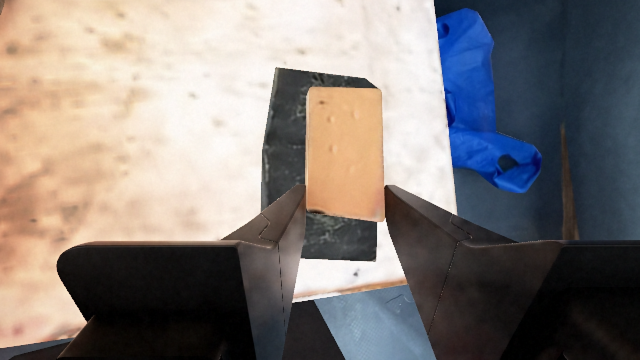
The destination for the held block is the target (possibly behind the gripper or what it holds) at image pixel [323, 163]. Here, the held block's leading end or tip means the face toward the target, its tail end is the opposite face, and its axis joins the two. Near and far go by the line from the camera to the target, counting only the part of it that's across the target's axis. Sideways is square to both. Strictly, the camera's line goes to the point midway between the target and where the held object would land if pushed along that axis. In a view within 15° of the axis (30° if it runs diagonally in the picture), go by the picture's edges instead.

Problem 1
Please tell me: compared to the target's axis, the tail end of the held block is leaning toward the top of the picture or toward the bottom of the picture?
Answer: up
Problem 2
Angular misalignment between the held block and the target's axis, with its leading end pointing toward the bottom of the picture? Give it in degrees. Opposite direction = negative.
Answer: +9
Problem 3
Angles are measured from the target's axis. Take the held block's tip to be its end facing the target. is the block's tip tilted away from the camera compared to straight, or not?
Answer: yes
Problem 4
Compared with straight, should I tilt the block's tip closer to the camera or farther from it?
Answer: Closer to the camera.
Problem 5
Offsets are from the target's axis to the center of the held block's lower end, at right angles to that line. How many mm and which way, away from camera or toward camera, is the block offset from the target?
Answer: 4.3 mm away from the camera.
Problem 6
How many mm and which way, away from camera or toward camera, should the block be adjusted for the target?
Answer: 4.3 mm toward the camera.
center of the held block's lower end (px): (340, 152)
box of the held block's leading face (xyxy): [304, 93, 375, 216]
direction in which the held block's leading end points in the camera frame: [-0.06, 0.16, 0.99]
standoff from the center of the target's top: 19.7 mm
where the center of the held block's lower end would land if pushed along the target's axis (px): (329, 158)
